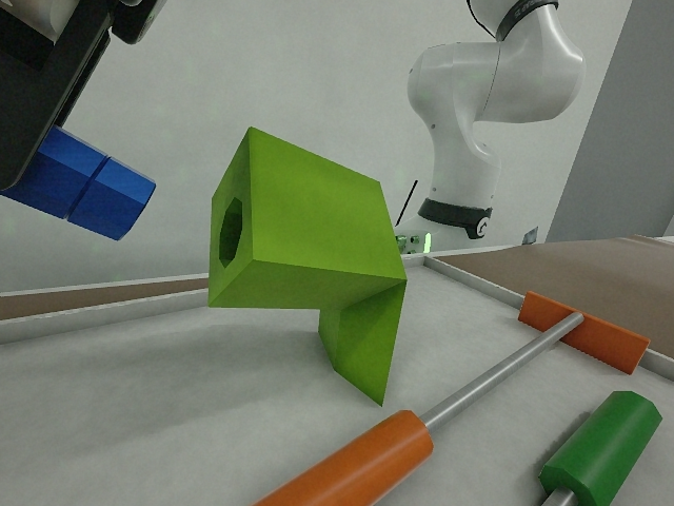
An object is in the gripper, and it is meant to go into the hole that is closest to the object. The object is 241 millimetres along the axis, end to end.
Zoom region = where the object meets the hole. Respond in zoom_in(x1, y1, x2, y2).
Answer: zoom_in(50, 90, 300, 340)
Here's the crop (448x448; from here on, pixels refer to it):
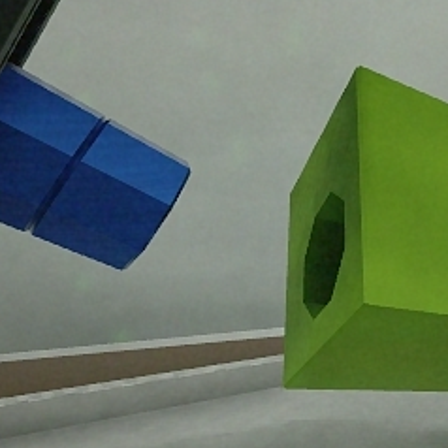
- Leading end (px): [159, 215]
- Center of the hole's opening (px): [322, 254]
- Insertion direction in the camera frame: [0.78, 0.14, 0.61]
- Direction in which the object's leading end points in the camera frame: [0.63, 0.43, 0.65]
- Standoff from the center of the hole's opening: 20.7 mm
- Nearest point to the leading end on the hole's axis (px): [157, 224]
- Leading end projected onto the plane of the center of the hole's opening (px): [315, 245]
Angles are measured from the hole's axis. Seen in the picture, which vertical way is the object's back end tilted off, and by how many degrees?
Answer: Up, 18°
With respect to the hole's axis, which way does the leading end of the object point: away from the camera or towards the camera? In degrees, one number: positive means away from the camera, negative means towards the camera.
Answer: +5
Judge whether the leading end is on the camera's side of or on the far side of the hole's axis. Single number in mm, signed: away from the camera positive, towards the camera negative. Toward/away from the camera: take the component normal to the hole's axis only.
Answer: +4.9
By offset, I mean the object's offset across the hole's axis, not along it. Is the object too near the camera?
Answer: No
